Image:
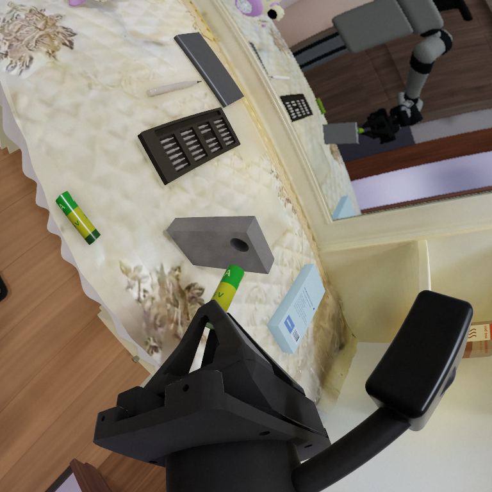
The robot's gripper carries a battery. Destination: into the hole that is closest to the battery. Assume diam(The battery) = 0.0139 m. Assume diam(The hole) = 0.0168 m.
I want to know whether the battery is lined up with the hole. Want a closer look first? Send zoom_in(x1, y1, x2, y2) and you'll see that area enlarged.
zoom_in(200, 190, 320, 310)
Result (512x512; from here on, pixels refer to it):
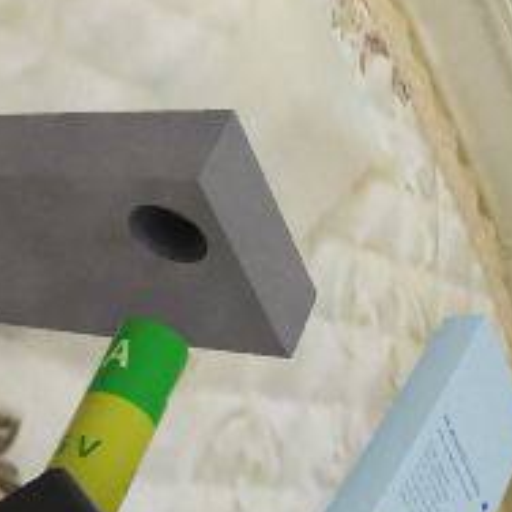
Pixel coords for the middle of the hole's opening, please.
(167, 234)
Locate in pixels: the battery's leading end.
(156, 338)
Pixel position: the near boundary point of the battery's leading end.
(166, 319)
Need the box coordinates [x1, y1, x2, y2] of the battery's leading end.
[120, 312, 192, 364]
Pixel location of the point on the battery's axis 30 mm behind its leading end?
(90, 473)
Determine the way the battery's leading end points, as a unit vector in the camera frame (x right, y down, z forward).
[0.35, -0.69, 0.64]
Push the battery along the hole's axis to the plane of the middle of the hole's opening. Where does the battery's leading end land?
(202, 244)
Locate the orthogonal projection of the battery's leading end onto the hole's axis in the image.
(119, 327)
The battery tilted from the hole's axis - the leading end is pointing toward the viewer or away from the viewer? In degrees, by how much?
Away, 6°
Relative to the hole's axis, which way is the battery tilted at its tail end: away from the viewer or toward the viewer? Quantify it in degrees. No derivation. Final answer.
Toward, 6°
